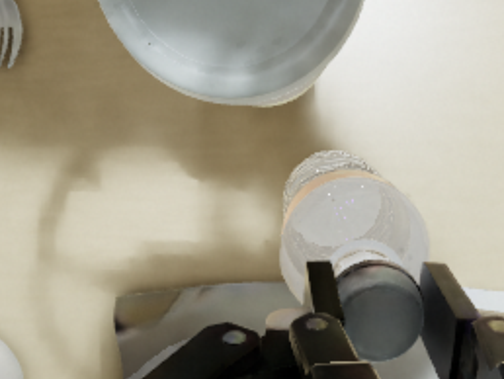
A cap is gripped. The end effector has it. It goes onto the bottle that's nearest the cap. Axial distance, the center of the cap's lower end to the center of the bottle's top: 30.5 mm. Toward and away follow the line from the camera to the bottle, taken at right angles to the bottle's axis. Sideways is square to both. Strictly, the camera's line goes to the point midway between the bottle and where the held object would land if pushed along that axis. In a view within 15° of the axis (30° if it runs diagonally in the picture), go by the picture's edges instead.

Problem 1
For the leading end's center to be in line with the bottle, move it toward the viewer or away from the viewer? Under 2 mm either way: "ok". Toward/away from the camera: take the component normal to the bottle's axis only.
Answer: Away
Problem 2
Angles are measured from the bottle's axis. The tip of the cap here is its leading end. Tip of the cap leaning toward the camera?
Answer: Yes
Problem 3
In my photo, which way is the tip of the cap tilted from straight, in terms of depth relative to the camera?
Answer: Toward the camera
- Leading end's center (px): [372, 306]
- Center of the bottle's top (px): [367, 288]
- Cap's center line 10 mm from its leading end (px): [378, 321]
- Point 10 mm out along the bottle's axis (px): [370, 298]
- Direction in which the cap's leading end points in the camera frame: [-0.02, -0.32, 0.95]
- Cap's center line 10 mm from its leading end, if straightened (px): [377, 318]
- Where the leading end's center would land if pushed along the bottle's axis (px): [361, 276]
